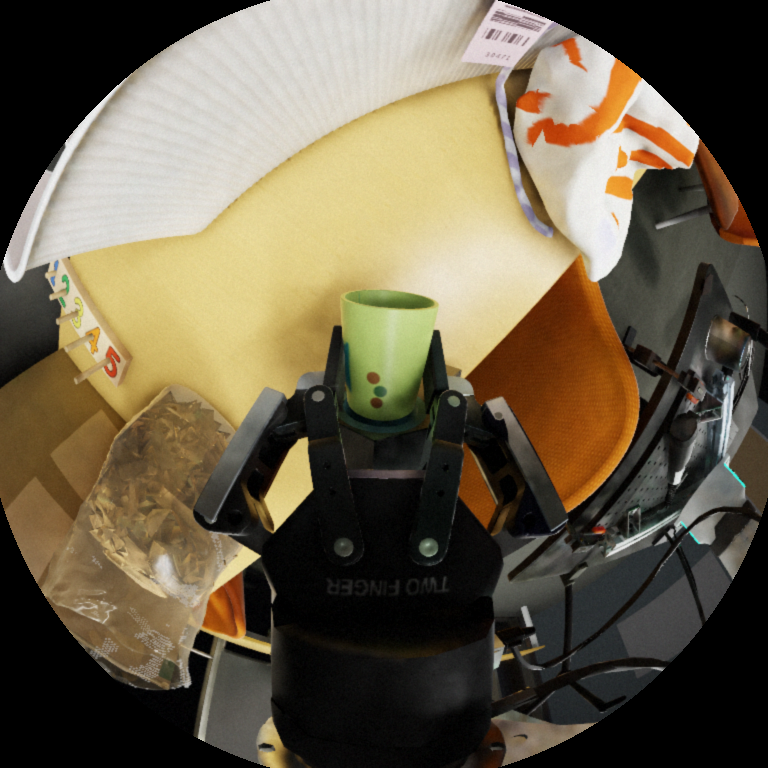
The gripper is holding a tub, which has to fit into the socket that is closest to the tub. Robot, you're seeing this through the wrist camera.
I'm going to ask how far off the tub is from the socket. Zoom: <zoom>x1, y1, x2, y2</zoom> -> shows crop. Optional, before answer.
<zoom>270, 250, 470, 450</zoom>
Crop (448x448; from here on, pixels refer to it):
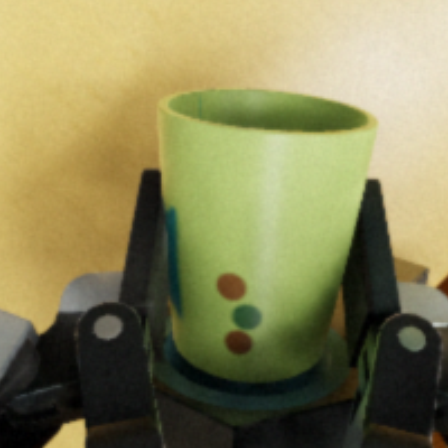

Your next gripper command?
Swing the tub's back end 3° away from the camera, pivoting on its leading end. Move the tub 2 mm away from the camera. Then push it straight in.

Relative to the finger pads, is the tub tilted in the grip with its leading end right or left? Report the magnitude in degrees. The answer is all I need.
2° left

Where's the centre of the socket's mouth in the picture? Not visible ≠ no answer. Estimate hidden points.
[248, 347]

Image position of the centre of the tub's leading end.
[249, 339]

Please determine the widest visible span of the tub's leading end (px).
151

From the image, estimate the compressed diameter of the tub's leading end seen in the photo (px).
82

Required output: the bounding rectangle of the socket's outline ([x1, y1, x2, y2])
[164, 309, 331, 395]

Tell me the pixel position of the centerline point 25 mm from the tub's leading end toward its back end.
[257, 243]

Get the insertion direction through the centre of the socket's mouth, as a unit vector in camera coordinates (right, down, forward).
[-0.07, 0.90, 0.44]

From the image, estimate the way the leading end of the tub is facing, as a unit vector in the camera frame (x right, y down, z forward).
[-0.07, 0.87, 0.48]

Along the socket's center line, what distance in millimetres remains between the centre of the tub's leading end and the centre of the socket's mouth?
3 mm

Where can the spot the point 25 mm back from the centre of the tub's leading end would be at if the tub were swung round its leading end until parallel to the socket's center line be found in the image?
[256, 241]
